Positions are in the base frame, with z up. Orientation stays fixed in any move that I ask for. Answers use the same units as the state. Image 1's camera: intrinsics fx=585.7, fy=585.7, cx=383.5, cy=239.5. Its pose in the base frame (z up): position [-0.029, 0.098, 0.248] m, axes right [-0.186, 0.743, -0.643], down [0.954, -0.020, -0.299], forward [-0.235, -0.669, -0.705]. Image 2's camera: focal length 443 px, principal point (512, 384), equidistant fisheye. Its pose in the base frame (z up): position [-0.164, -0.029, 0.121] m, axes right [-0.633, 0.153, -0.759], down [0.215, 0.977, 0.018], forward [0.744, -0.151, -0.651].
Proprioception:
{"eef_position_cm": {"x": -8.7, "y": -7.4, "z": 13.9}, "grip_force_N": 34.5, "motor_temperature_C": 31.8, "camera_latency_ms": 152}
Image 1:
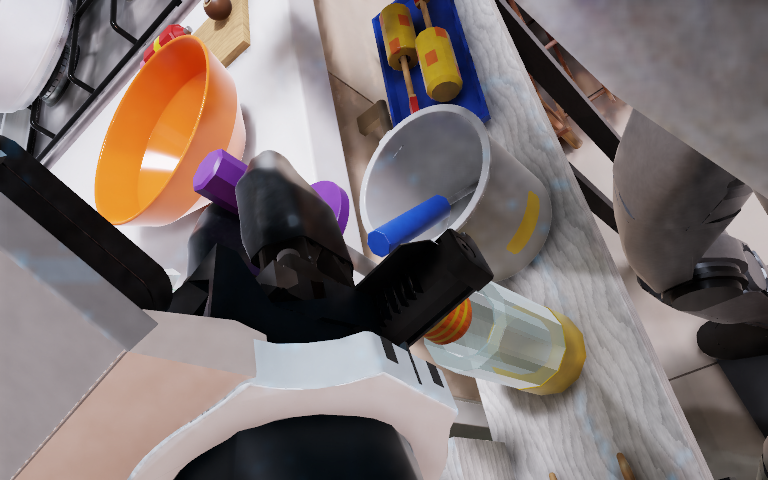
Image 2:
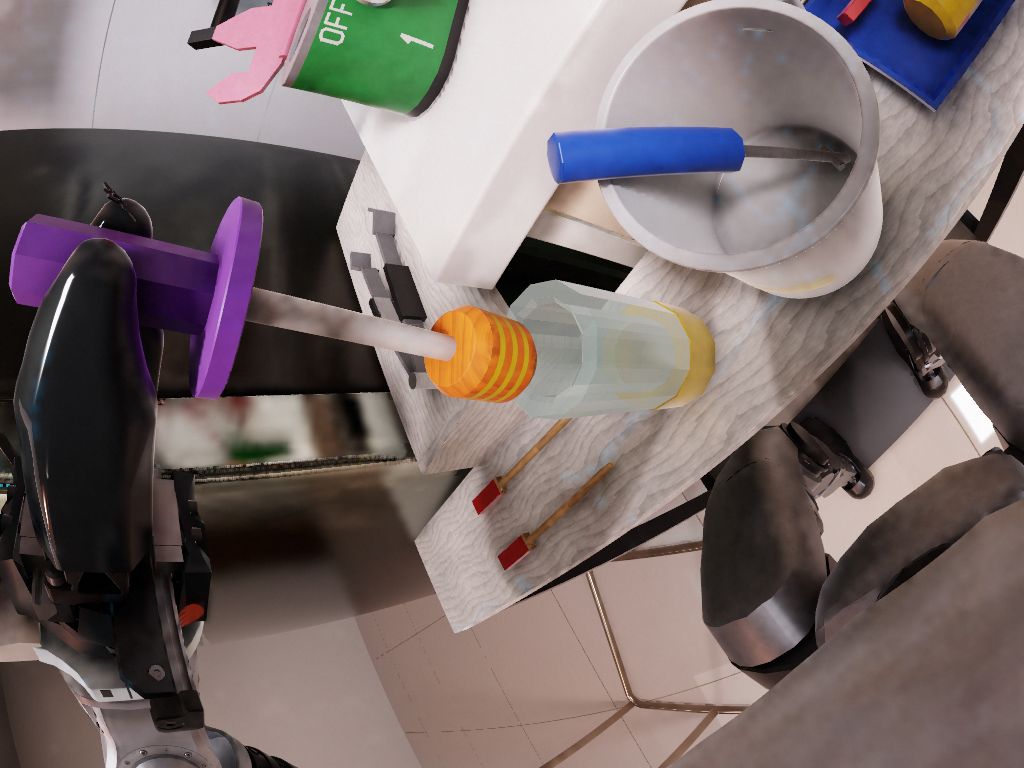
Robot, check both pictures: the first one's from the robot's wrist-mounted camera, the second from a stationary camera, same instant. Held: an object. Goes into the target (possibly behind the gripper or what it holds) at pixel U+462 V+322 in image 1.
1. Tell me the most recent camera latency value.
152 ms

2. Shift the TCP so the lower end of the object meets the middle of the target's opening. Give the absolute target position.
{"x": -8.9, "y": -7.8, "z": 12.5}

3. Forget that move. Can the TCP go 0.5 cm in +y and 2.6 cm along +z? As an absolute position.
{"x": -8.7, "y": -6.9, "z": 16.5}
